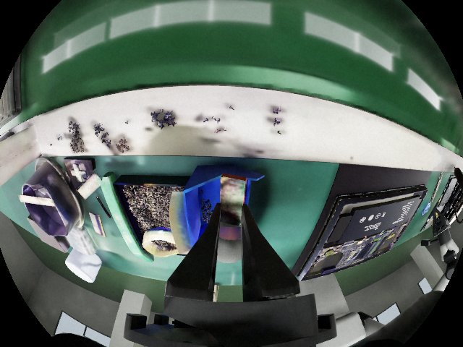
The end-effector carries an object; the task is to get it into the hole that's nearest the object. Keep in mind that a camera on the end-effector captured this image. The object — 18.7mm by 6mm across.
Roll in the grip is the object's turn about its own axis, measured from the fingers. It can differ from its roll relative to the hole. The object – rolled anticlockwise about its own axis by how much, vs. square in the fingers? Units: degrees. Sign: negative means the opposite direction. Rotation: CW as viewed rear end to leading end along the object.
-16
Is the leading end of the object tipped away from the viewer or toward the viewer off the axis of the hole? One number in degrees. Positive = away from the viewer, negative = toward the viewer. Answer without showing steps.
+1
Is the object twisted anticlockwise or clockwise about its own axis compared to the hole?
clockwise
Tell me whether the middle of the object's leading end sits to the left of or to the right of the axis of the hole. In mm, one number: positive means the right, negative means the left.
-0.1
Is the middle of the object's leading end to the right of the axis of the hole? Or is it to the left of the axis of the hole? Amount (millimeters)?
0.1 mm left
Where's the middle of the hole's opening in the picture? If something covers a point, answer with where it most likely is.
[230, 224]
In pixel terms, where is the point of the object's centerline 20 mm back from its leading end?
[231, 205]
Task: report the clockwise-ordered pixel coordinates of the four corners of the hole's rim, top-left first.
[219, 221], [241, 221], [241, 227], [219, 226]
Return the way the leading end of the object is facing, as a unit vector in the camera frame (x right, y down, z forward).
[-0.05, 0.87, 0.49]
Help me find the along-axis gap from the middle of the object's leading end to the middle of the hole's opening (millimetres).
2.2
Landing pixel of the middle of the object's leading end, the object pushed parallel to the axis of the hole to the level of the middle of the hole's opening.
[230, 223]
